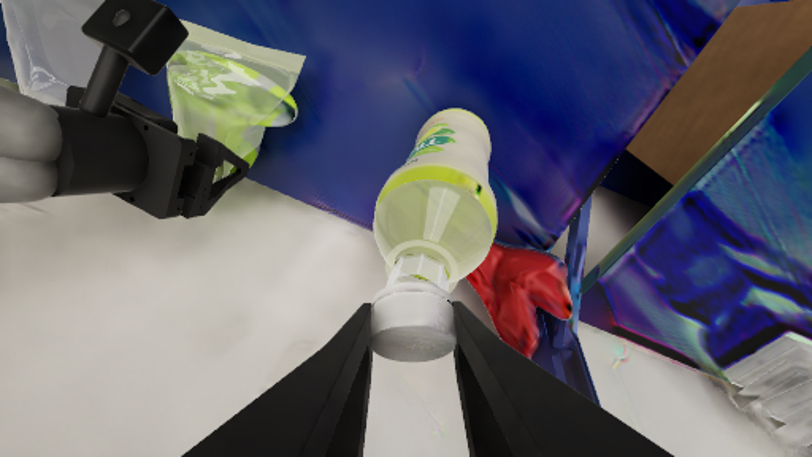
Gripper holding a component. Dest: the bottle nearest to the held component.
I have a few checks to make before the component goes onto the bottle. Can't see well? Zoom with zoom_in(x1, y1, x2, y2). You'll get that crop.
zoom_in(340, 200, 500, 360)
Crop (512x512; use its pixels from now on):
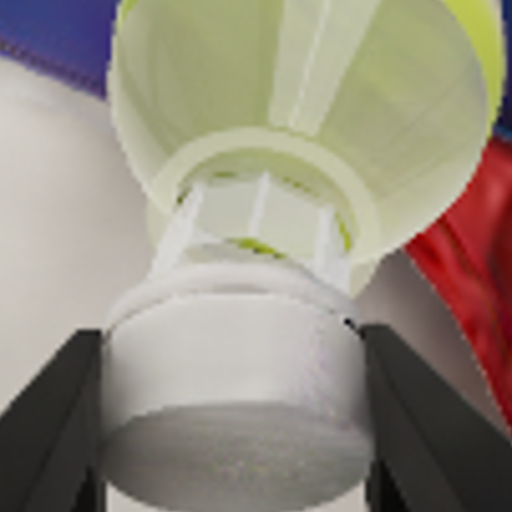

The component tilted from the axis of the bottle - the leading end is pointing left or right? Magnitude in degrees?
left, 12°

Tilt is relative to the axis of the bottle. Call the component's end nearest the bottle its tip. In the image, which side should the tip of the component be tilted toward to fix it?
Right

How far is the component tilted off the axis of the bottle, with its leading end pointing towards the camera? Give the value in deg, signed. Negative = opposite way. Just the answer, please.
12

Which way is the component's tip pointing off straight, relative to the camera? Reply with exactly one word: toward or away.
toward

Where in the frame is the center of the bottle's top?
x=244, y=305

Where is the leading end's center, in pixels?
x=233, y=336

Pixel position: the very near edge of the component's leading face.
x=256, y=262

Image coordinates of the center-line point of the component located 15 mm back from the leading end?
x=234, y=460

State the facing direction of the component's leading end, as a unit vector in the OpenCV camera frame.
[0.00, -0.71, 0.70]

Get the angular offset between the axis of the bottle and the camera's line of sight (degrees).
45°

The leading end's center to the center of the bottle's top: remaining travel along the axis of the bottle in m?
0.0054 m

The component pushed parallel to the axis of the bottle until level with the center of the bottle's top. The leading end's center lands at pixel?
x=240, y=305

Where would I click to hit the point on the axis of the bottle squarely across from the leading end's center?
x=236, y=337
